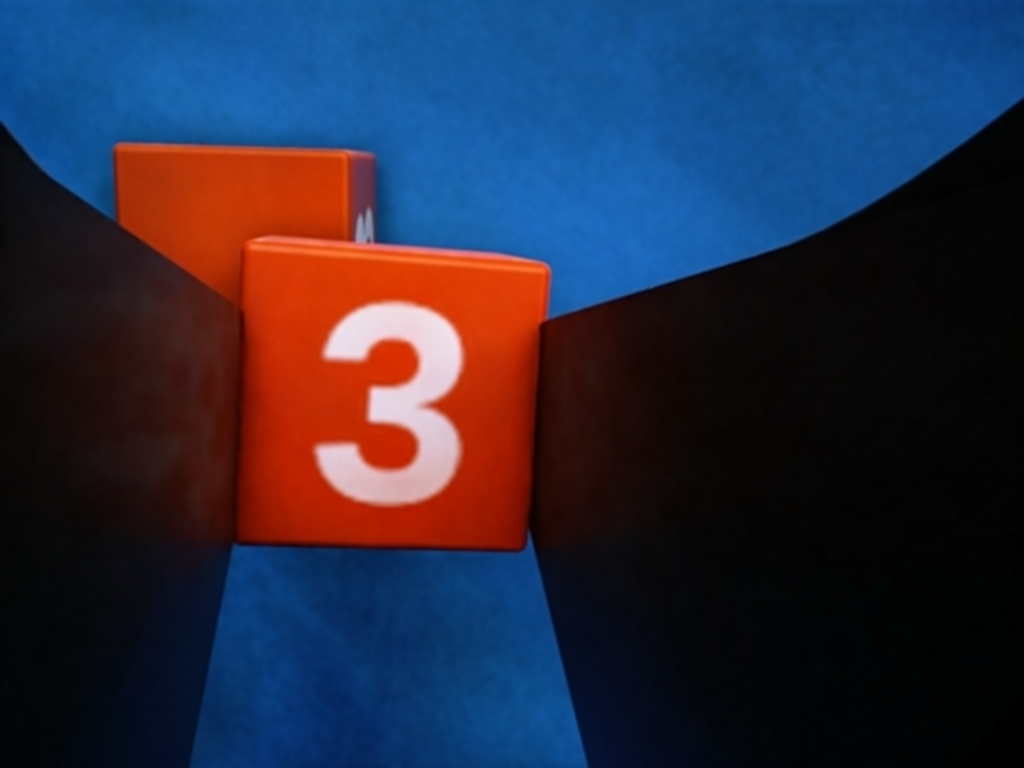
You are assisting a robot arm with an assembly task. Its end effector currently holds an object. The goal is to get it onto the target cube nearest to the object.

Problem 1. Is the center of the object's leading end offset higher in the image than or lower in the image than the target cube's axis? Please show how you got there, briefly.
Leading end at (379, 363), target cube at (233, 266)
Gap along the axis ≈ 4.4 mm
Pushed straight on, it lands at (383, 356)
Its miss has a component of 91.0 px toward the bottom of the picture
Scale that way ≈ 7.69 px/mm
Offset = 91.0 / 7.69 = 11.8 mm
Final answer: lower
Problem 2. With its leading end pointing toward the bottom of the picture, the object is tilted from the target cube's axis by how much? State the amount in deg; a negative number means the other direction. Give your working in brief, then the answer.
Leading end at (379, 363)
20 mm back along its center line: (386, 389)
If it were straight, that would be at (357, 399)
The difference has a component of 9.7 px toward the top of the picture
At about 9.12 px/mm, that's 9.7 / 9.12 = 1.1 mm
Its tail end leans asin(1.1 / 20) = 3° that way, so its leading end points toward the bottom of the picture
Final answer: 3
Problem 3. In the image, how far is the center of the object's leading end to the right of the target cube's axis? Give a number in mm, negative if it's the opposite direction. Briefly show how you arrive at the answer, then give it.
Leading end at (379, 363), target cube at (233, 266)
Gap along the axis ≈ 4.4 mm
Pushed straight on, it lands at (383, 356)
Its miss has a component of 145.7 px to the right
Scale that way ≈ 7.76 px/mm
Offset = 145.7 / 7.76 = 18.8 mm
Final answer: 18.8
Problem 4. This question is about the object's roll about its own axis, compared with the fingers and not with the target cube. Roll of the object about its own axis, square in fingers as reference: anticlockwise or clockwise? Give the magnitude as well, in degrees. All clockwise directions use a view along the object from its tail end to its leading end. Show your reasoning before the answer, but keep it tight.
Across its leading end, its midline runs from (258, 356) to (495, 369)
Square in the fingers, that would run from (257, 359) to (495, 366)
So it's rolled about 2° clockwise
Final answer: clockwise, 2°
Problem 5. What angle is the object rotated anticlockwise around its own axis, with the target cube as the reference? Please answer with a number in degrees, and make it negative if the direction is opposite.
-3
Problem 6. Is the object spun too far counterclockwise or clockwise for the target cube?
Clockwise
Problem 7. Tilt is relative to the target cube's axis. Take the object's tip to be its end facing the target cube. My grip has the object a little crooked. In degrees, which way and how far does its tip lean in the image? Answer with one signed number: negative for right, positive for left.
9°
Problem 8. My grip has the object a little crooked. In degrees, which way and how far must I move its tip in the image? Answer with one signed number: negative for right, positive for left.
-9°
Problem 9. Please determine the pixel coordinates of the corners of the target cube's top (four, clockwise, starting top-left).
(108, 141), (350, 149), (351, 383), (121, 377)
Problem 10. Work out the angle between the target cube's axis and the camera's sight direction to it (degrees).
16°
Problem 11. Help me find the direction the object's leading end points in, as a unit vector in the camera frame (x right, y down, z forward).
[-0.17, -0.16, 0.97]
